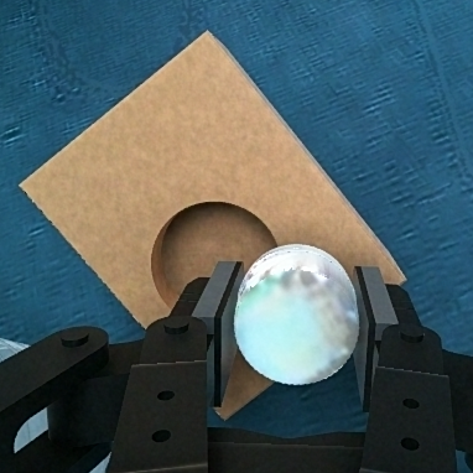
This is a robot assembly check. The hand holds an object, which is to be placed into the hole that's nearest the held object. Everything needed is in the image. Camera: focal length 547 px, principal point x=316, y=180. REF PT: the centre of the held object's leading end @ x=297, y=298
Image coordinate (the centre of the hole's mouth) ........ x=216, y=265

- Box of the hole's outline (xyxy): [150, 201, 281, 328]
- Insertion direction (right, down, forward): [-0.02, -0.11, 0.99]
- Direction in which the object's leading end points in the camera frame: [-0.02, -0.16, 0.99]
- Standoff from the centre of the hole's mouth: 8.9 mm
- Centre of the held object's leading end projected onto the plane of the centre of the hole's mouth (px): x=297, y=288

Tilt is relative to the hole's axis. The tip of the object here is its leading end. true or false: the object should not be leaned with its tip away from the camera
false

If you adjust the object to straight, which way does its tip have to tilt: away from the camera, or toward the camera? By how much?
Away from the camera, 3 degrees
